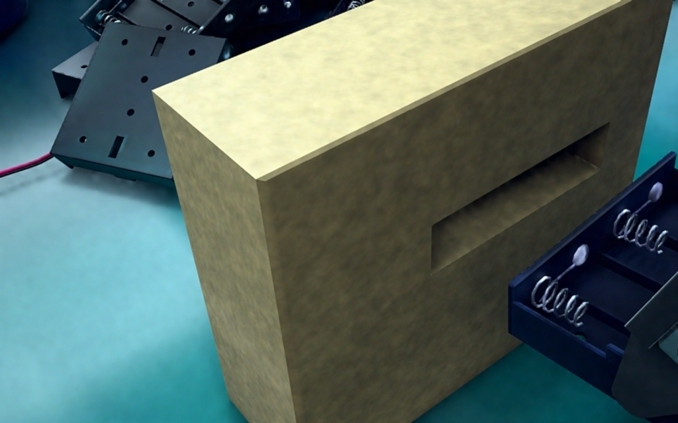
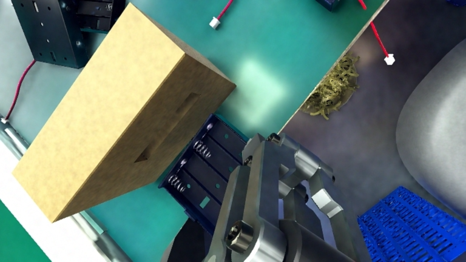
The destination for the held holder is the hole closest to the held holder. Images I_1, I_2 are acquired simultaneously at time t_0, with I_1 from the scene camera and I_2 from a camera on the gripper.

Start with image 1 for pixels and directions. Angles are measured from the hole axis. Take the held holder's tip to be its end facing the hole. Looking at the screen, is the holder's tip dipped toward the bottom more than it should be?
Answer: Yes
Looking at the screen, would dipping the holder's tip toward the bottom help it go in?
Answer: No
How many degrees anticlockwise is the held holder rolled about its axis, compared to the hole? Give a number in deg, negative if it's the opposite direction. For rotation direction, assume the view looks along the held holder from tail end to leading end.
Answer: 2
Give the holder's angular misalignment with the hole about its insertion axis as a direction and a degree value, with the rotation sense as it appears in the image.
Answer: anticlockwise 2 deg
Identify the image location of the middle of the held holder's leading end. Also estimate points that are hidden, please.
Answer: (591, 235)
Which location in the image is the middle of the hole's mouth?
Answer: (524, 195)
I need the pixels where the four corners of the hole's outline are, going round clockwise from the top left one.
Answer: (431, 225), (610, 121), (600, 170), (430, 275)
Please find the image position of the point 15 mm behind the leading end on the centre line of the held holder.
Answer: (648, 263)
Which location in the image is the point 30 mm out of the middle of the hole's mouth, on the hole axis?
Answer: (622, 256)
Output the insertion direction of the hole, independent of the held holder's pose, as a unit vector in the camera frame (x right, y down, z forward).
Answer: [-0.60, -0.48, 0.63]
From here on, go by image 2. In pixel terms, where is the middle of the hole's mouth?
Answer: (167, 128)
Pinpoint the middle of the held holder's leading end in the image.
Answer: (188, 150)
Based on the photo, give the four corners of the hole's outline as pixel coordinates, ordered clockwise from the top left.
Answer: (191, 92), (201, 94), (147, 159), (133, 163)
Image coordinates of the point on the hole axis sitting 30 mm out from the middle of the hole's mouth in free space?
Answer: (197, 159)
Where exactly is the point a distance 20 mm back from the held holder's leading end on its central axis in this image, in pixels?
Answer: (209, 169)
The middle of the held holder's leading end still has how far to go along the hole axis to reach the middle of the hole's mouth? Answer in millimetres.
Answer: 21.1 mm
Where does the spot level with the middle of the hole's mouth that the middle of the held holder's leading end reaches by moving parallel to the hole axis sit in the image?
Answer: (167, 128)
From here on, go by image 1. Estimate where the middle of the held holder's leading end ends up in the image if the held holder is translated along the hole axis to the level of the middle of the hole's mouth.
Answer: (524, 193)
